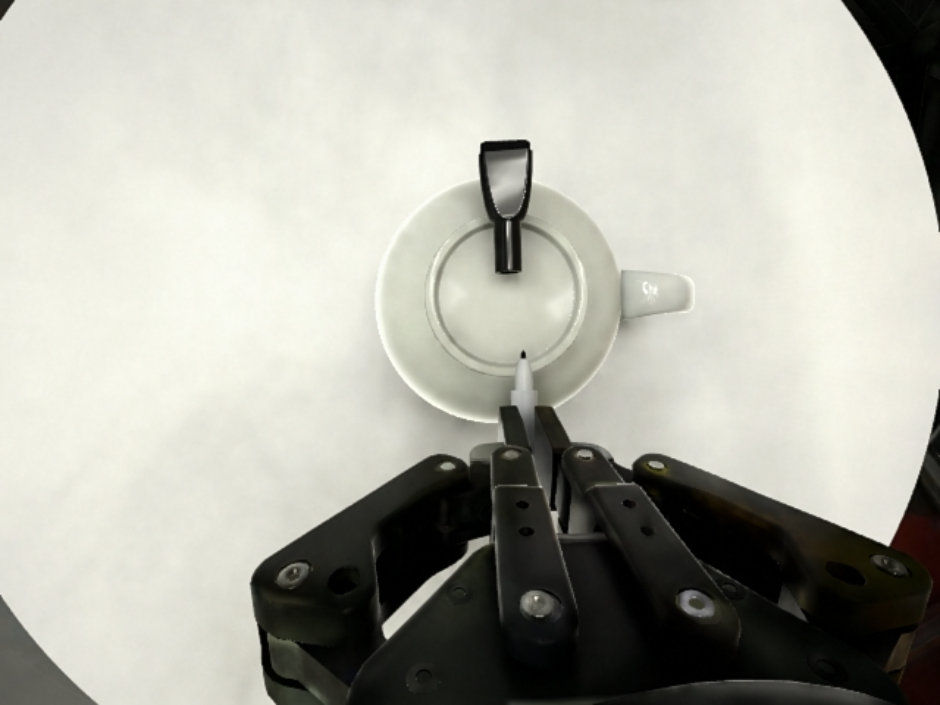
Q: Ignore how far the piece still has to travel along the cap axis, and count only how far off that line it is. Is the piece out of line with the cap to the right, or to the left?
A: right
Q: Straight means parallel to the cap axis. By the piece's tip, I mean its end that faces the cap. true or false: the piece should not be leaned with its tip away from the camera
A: true
